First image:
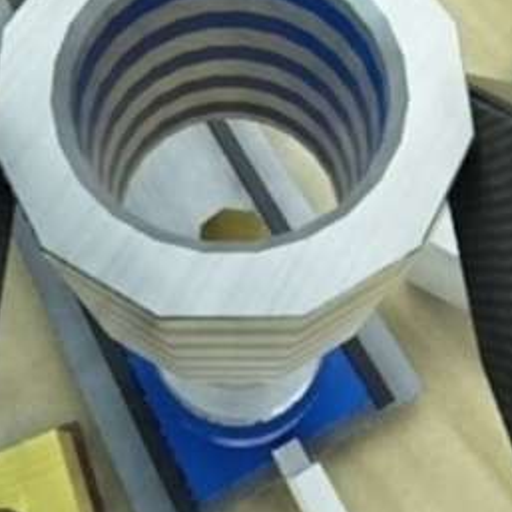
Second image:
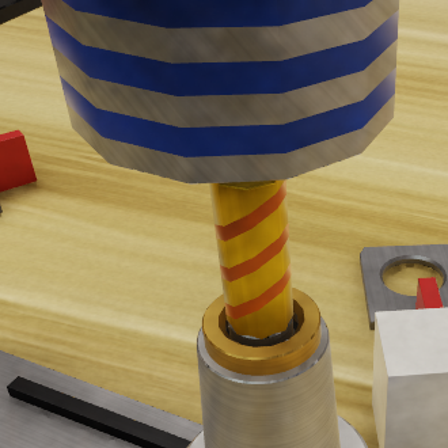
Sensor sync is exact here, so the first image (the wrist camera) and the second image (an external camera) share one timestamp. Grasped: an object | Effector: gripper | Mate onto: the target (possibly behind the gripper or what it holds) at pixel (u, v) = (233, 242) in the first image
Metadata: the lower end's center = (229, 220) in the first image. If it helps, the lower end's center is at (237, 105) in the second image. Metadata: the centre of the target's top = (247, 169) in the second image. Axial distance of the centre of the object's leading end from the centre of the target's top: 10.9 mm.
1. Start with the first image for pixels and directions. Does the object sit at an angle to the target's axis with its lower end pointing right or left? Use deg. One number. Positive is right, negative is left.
-1
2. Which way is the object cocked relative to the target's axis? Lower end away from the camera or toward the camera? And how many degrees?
1° toward
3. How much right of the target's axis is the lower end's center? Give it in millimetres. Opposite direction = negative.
-0.5
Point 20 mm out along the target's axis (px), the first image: (232, 202)
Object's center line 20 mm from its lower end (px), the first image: (229, 170)
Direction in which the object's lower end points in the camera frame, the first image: [0.03, 0.43, 0.90]
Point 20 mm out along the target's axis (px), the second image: (235, 46)
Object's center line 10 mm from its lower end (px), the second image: (231, 39)
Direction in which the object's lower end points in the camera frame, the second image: [-0.04, 0.76, 0.65]
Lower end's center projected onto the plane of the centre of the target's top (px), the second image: (243, 169)
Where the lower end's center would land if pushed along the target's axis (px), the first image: (230, 240)
